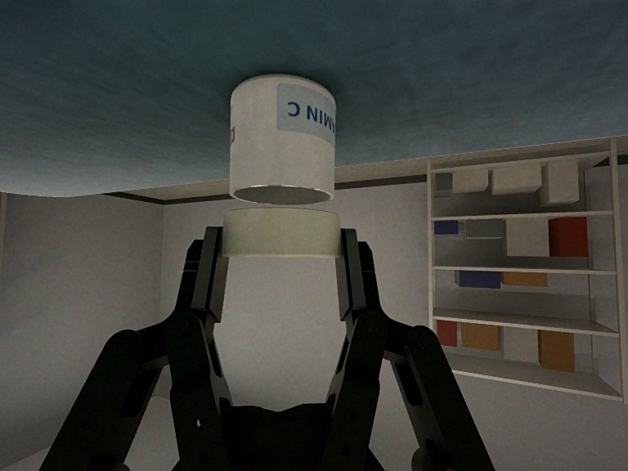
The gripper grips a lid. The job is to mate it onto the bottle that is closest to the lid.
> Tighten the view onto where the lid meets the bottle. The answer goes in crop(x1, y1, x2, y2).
crop(130, 120, 350, 340)
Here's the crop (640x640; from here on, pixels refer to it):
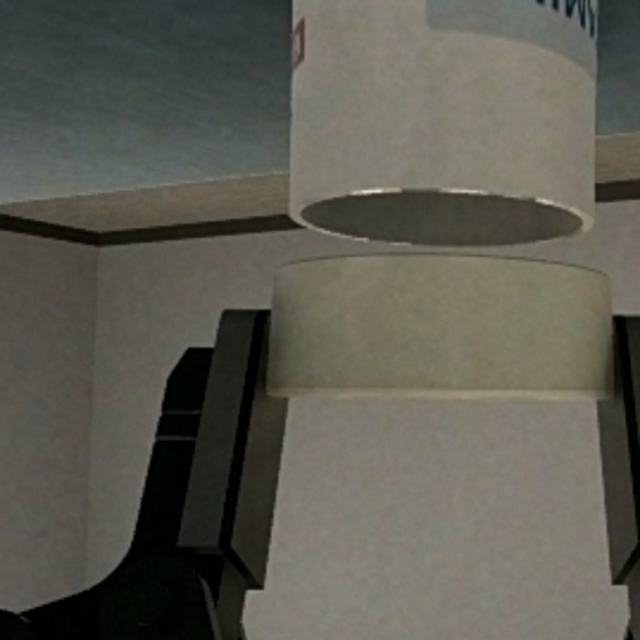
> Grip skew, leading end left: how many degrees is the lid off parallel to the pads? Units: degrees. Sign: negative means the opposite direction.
0
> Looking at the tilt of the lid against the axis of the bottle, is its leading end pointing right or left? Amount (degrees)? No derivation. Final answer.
0 degrees
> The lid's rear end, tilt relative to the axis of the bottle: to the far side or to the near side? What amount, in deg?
0 degrees
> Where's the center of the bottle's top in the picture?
(444, 223)
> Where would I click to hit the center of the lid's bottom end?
(446, 278)
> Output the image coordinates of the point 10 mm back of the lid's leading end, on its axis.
(445, 340)
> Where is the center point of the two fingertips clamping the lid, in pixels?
(444, 358)
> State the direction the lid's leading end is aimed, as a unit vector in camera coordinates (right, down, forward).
[0.01, -1.00, 0.06]
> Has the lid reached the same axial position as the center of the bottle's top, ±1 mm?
no
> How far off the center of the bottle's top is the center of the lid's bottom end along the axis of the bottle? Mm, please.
9.1 mm
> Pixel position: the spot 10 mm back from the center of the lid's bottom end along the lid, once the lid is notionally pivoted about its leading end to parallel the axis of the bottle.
(445, 340)
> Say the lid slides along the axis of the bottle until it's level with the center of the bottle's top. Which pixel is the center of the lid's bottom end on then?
(447, 222)
